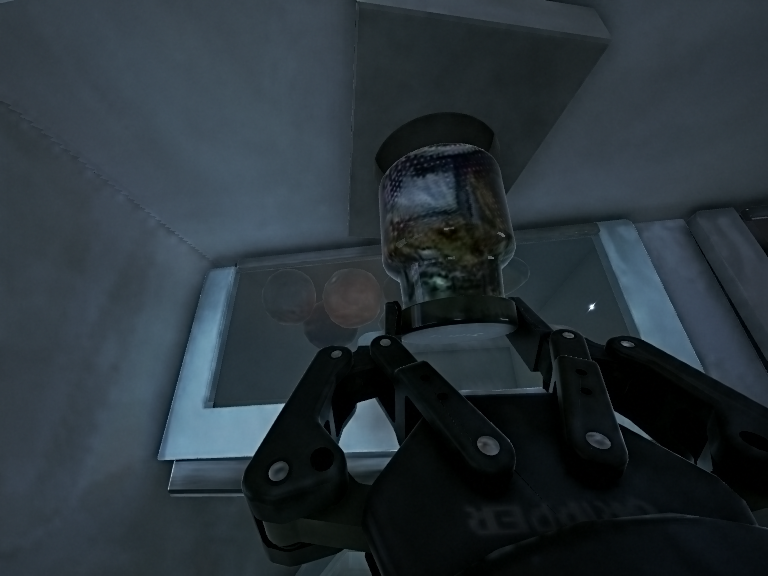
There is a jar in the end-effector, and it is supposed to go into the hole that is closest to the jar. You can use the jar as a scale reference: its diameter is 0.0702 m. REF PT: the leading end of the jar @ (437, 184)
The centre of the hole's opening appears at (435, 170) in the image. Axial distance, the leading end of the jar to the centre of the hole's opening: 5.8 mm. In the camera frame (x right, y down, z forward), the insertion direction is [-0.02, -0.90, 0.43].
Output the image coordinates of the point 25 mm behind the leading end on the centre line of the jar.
(441, 221)
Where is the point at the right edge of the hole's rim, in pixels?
(500, 157)
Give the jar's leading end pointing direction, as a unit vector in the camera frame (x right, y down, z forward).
[-0.05, -0.95, 0.32]
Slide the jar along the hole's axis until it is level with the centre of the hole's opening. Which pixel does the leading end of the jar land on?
(436, 177)
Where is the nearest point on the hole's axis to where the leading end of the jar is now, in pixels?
(436, 177)
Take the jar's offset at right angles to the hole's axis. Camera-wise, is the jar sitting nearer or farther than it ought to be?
farther
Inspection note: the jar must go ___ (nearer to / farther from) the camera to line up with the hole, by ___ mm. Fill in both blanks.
Nearer to, 5.2 mm
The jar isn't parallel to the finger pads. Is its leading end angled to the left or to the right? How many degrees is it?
0°
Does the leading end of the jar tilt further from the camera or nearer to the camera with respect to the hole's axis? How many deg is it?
7° nearer
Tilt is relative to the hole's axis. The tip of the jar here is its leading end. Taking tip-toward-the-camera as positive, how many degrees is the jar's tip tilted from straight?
7 degrees
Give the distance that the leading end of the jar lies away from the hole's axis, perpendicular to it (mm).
5.2
